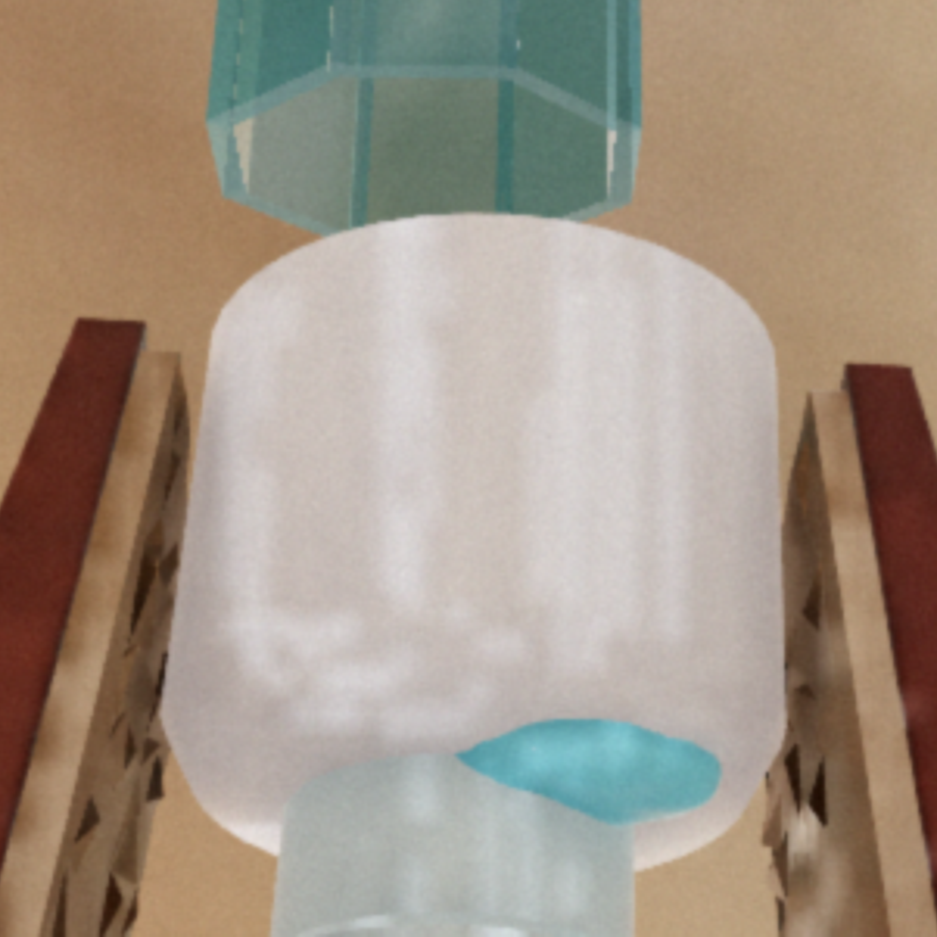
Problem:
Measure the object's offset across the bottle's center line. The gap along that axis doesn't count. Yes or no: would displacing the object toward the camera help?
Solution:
Yes
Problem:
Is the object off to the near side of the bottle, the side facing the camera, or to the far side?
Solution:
far
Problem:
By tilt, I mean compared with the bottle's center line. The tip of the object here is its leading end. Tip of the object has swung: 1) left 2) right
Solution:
2
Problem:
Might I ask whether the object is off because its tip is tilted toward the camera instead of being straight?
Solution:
No
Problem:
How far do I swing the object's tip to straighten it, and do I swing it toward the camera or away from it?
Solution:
10°, toward the camera
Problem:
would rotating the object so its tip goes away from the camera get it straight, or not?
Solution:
no
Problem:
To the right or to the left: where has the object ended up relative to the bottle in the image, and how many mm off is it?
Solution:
To the right, 4 mm
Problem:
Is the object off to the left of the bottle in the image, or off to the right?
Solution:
It's off to the right.
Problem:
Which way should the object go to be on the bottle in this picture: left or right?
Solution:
left
